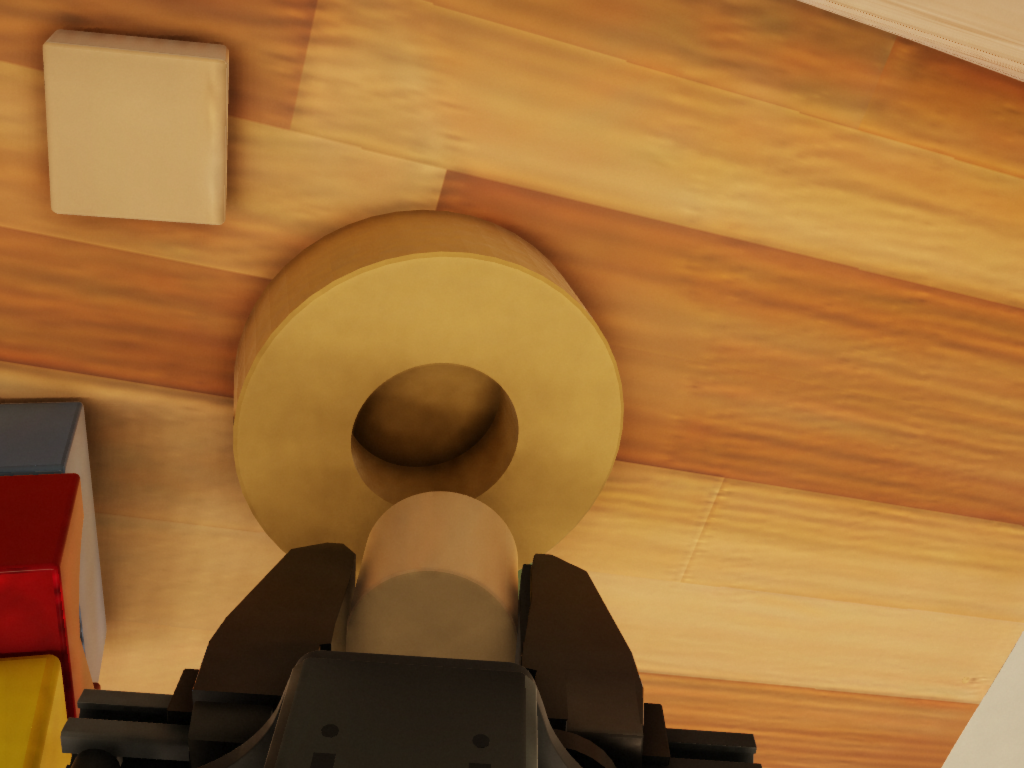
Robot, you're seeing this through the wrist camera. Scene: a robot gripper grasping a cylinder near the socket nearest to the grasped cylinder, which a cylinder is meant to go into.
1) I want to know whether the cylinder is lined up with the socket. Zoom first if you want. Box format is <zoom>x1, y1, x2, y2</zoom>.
<zoom>190, 280, 620, 710</zoom>
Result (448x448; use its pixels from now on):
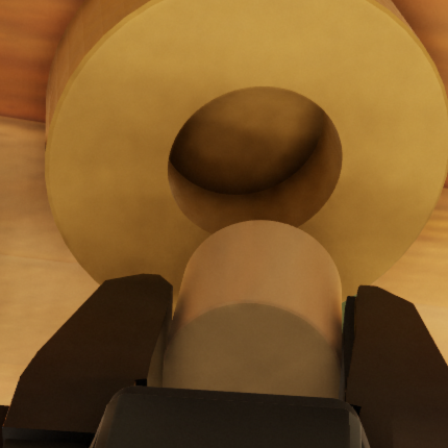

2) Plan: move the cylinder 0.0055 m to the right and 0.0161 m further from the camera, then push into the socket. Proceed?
Not yet. That move goes the wrong way. Swing the cylinder's back end 11 deg to the right and 9 deg further from the camera, pivoting on its leading end. Move the cylinder 0.0055 m to the right and 0.0161 m nearer to the camera. Then guide it straight in.

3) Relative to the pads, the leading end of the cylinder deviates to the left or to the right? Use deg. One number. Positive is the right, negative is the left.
0
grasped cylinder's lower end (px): [262, 290]
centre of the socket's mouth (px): [256, 166]
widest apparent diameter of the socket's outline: 177 px
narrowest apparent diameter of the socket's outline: 151 px
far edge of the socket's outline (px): [276, 236]
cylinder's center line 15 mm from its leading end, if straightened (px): [276, 341]
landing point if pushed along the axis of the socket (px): [248, 242]
